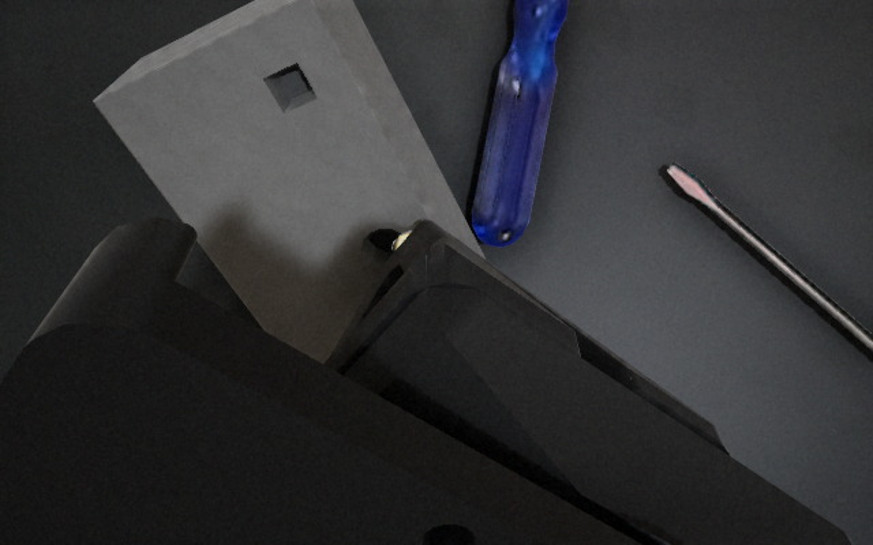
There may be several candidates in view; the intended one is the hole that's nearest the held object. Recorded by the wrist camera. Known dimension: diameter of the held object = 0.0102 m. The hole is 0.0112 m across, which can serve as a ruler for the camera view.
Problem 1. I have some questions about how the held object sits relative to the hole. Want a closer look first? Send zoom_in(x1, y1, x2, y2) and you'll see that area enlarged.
zoom_in(310, 140, 510, 340)
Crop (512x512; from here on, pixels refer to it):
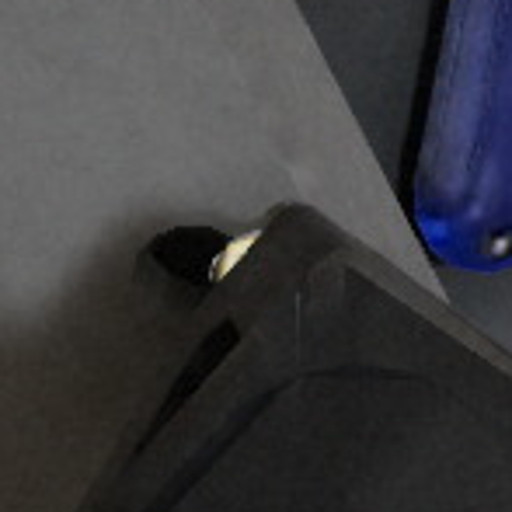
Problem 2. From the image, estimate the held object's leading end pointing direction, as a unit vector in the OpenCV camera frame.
[0.00, -0.61, 0.80]
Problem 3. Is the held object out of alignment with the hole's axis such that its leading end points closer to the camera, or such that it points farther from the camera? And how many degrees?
Closer, 2.1°
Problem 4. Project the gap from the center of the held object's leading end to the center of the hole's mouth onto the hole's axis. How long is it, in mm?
0.6 mm
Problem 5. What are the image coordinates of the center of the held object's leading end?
(269, 270)
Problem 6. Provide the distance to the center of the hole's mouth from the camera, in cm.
16.5 cm
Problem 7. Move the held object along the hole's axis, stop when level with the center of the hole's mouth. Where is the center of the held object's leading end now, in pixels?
(270, 266)
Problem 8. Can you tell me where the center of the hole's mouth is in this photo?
(196, 281)
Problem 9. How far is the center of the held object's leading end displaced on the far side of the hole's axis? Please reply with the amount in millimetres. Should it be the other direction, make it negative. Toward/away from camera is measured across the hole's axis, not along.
-2.7
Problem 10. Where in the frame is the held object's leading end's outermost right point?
(329, 279)
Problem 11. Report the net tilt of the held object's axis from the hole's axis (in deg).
4.2°
